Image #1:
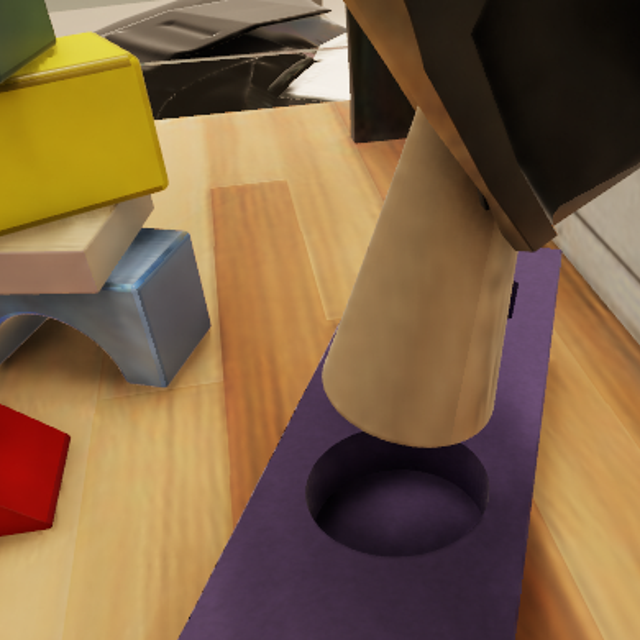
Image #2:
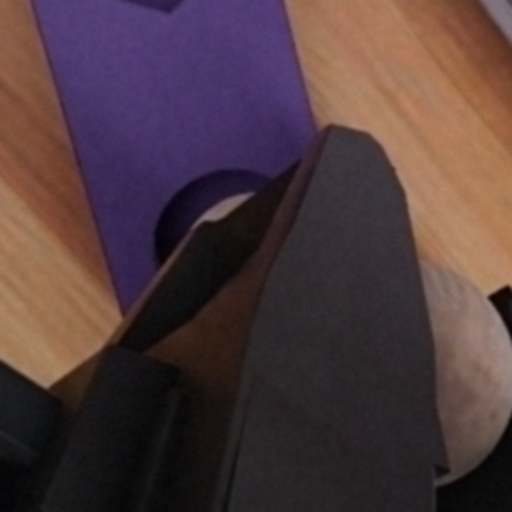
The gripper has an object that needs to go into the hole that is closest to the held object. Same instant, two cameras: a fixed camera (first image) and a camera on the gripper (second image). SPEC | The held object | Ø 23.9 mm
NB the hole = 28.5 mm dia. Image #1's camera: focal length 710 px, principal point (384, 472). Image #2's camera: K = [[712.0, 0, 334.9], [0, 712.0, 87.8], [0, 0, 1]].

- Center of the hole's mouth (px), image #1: (397, 485)
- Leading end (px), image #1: (407, 390)
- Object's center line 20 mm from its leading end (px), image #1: (442, 258)
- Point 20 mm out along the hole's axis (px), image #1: (393, 381)
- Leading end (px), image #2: (250, 267)
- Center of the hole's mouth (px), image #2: (232, 245)
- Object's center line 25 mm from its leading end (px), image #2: (309, 305)
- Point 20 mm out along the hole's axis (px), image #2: (242, 279)
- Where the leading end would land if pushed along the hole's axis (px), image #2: (240, 238)
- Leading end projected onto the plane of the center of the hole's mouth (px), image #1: (409, 483)

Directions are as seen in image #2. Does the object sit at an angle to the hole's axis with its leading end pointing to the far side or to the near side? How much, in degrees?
1° to the far side

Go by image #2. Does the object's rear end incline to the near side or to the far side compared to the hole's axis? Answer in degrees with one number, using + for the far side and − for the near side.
-1

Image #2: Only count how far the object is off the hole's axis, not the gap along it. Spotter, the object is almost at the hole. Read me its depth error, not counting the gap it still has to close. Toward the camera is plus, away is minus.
+0.7 mm

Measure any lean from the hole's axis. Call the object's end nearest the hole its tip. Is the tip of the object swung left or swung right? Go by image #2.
It's swung left.

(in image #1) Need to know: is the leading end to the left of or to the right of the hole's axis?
Right

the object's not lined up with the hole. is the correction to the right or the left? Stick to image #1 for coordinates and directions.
to the left
